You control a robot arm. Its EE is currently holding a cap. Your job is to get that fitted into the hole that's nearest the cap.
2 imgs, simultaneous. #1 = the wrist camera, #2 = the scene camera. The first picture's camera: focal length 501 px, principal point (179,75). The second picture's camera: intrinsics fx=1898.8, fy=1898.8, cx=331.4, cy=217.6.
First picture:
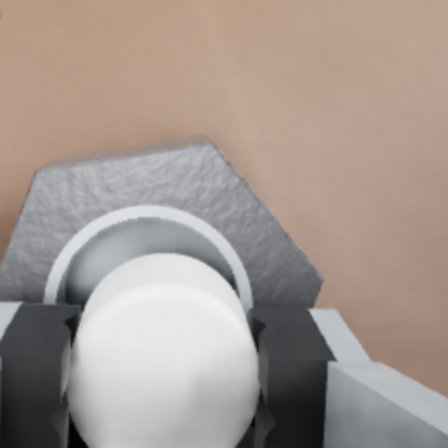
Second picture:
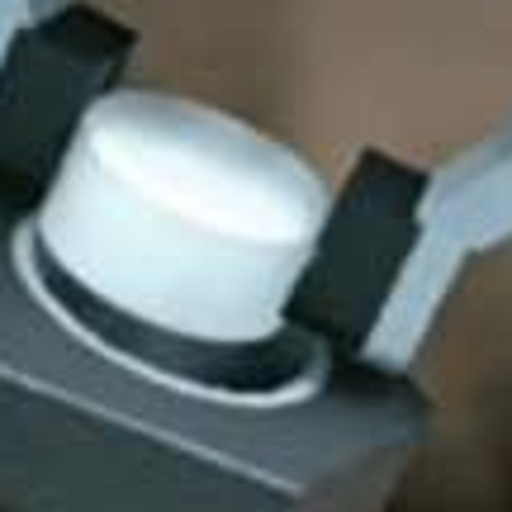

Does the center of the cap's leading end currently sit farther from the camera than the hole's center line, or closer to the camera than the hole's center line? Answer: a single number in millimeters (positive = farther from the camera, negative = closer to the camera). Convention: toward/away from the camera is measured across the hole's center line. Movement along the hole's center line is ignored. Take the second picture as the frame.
4
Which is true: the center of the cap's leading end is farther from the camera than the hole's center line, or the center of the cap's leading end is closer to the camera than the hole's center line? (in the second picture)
farther
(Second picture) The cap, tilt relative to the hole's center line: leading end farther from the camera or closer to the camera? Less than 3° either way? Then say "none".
none
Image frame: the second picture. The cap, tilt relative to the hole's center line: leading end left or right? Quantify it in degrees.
right, 1°
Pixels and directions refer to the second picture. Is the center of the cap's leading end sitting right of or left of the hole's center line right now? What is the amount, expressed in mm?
left, 3 mm
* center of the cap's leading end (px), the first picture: (163,335)
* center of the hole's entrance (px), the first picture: (148,310)
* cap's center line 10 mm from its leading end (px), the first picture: (163,368)
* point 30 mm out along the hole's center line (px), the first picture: (136,426)
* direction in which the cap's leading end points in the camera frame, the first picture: [-0.03, -0.01, 1.00]
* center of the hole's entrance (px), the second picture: (174,298)
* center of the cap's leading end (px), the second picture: (164,265)
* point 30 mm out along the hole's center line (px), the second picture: (289,64)
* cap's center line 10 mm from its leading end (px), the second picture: (199,190)
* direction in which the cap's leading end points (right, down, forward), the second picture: [-0.41, 0.83, 0.37]
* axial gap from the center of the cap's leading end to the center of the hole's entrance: 1 mm
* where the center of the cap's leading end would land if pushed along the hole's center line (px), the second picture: (160,273)
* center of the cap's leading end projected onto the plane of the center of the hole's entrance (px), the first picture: (163,332)
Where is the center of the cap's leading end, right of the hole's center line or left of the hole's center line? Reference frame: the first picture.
right
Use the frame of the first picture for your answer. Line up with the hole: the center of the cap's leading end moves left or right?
left
